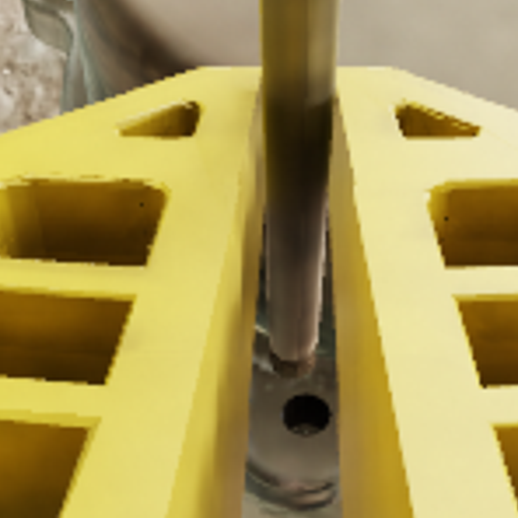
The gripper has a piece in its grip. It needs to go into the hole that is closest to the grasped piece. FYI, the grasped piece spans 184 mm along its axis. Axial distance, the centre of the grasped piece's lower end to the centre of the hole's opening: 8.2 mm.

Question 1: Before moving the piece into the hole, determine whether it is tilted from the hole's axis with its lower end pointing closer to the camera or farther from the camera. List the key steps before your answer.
If it were straight, the piece would be seen about 27° from end-on
It's seen about 18° from end-on
Its top leans 27 - 18 = 9° closer to the camera, so its lower end points farther from the camera
Answer: farther
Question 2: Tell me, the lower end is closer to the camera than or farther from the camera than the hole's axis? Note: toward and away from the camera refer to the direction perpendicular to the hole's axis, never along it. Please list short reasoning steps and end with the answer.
Lower end at (292,360), hole at (306,414)
Gap along the axis ≈ 8.2 mm
Pushed straight in, it lands at (292,388)
Its miss has a component of 25.9 px farther from the camera
Scale that way ≈ 7.09 px/mm
Offset = 25.9 / 7.09 = 3.7 mm
Answer: farther
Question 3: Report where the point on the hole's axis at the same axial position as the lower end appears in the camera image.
(306,387)
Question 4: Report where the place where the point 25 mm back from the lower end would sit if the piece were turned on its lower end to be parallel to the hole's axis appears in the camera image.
(293,252)
